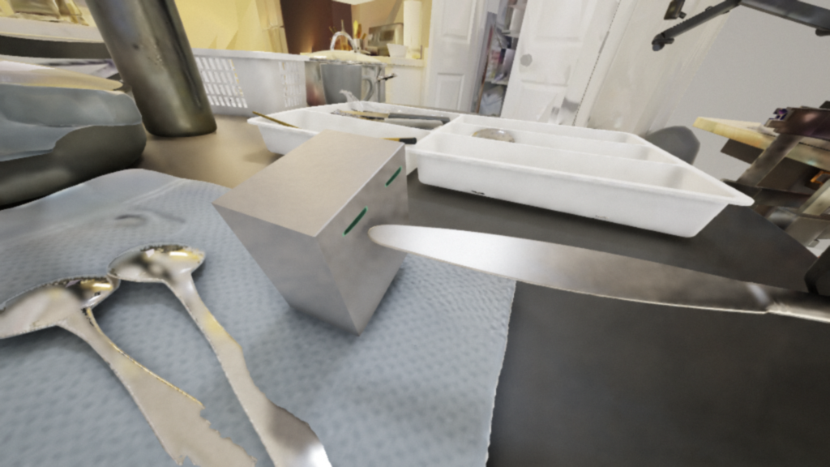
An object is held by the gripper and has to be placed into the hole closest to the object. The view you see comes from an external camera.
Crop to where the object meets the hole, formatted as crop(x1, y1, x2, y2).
crop(330, 130, 490, 290)
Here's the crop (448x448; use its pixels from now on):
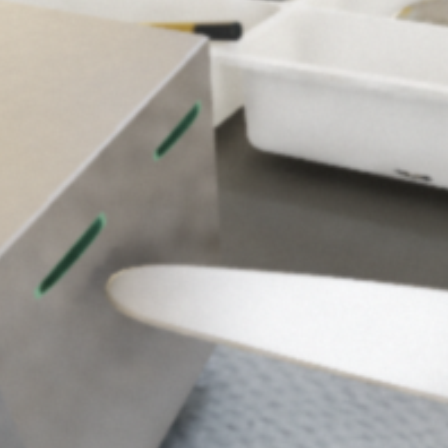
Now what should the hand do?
Swing the object's back end 7° down in the image and 10° toward the camera, pivoting on its leading end. Shift the object 2 mm up in the image and 5 mm toward the camera. Then push it straight in.
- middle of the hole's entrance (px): [72, 255]
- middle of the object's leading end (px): [106, 285]
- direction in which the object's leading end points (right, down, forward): [-0.98, -0.17, 0.11]
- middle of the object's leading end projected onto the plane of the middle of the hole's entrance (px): [87, 279]
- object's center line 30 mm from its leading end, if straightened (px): [348, 358]
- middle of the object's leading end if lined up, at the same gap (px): [92, 261]
